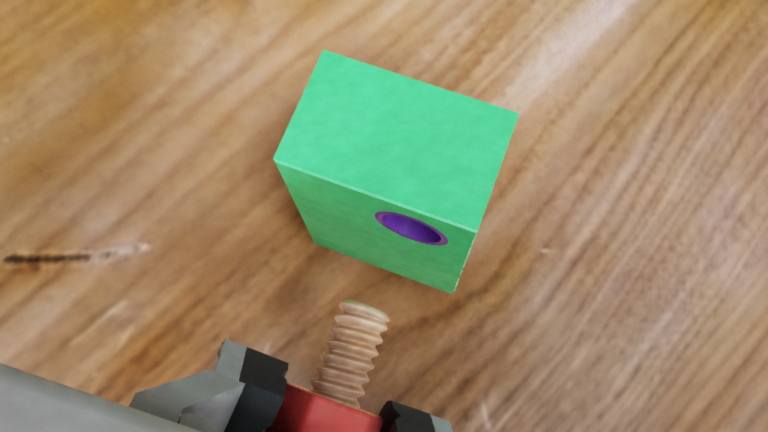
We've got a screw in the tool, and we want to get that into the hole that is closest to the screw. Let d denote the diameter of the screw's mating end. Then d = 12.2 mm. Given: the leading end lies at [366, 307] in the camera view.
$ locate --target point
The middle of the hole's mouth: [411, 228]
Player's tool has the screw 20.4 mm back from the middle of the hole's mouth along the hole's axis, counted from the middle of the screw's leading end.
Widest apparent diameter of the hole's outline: 63 px
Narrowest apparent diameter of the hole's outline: 17 px
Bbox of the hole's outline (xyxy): [381, 214, 441, 242]
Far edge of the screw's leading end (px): [365, 310]
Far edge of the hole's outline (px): [407, 236]
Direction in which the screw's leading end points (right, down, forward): [0.34, -0.91, 0.25]
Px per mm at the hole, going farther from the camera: 1.2
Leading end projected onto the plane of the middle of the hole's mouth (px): [398, 227]
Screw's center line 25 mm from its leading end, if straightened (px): [324, 414]
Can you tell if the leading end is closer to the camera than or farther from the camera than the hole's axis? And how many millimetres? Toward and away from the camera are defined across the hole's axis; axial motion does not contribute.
Farther, 2.7 mm
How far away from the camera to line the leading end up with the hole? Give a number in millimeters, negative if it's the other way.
-2.7
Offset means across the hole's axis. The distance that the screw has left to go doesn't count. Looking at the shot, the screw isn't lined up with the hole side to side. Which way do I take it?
Right
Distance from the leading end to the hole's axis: 4.0 mm
